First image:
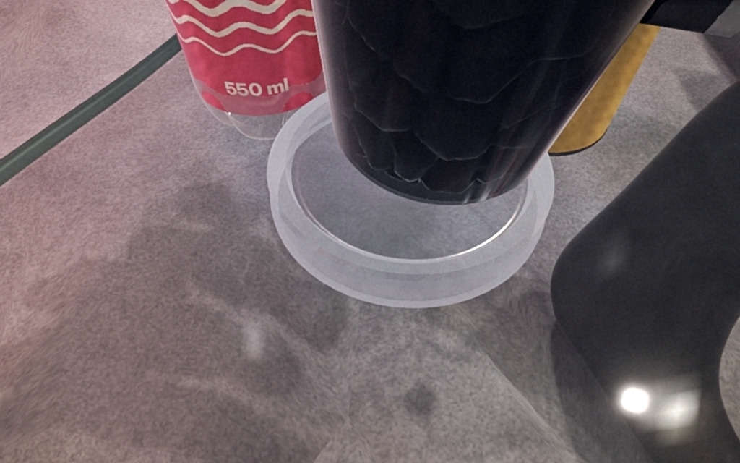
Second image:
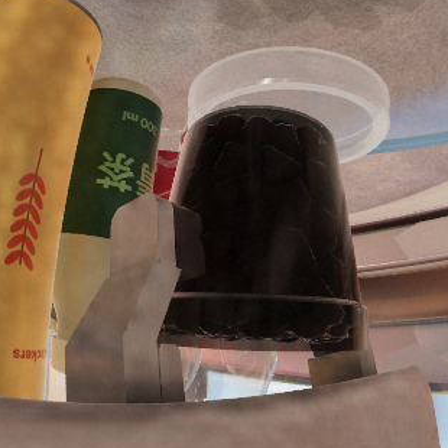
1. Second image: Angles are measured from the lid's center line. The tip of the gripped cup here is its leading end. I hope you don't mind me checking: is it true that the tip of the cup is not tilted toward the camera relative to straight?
Yes

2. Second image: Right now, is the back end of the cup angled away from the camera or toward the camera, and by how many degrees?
Toward the camera, 4 degrees

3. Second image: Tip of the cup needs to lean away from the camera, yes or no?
No

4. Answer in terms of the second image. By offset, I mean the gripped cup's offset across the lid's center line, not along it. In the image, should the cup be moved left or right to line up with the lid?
Right

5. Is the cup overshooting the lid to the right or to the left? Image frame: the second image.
left

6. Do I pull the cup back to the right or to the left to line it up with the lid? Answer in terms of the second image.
right
